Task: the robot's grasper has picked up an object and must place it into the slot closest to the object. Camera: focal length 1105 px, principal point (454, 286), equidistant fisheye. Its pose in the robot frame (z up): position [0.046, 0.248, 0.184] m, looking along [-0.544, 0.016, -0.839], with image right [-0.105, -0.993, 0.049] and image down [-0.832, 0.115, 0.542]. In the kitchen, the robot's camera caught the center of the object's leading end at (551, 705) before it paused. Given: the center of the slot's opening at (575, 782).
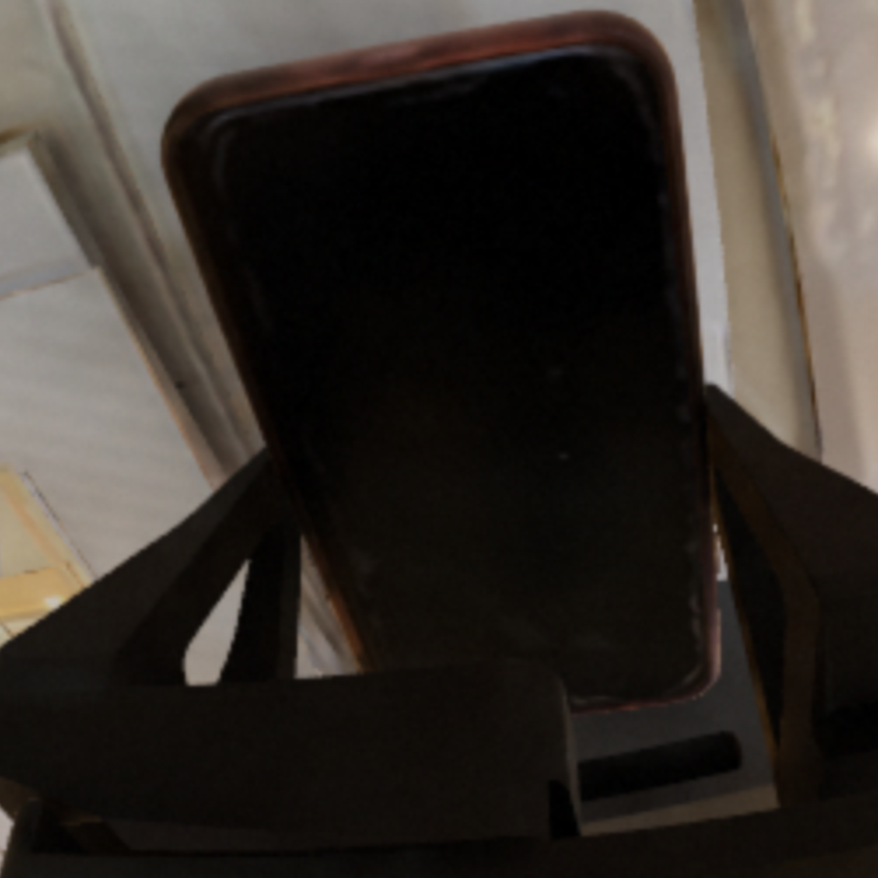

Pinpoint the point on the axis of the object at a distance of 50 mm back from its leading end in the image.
(515, 556)
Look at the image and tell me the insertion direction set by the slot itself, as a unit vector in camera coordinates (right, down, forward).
[0.27, 0.80, 0.53]
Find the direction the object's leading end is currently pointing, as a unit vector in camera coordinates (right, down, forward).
[0.20, 0.82, 0.54]
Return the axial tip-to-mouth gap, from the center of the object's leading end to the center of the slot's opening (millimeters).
20.1 mm
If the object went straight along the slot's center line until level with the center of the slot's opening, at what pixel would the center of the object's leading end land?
(569, 751)
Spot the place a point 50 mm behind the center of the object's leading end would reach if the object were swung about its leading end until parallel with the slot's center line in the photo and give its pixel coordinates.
(494, 561)
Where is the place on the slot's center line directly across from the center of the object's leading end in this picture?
(557, 738)
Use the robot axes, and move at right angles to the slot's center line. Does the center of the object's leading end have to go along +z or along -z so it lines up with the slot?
+z
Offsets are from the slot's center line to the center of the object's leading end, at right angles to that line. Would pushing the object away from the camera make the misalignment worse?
Yes
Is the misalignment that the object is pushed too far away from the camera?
Yes
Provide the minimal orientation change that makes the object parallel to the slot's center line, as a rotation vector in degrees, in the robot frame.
[0, 0, 5]
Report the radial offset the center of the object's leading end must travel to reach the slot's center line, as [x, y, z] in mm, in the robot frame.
[0.0, -0.3, 8.8]
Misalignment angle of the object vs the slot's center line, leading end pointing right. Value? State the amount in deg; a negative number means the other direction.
-5
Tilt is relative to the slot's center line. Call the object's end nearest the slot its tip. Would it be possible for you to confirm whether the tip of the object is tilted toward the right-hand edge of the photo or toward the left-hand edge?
It is tilted toward the left-hand edge.
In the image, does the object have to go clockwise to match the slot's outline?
No.
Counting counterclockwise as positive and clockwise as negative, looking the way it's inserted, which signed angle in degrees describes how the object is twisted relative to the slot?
-3°
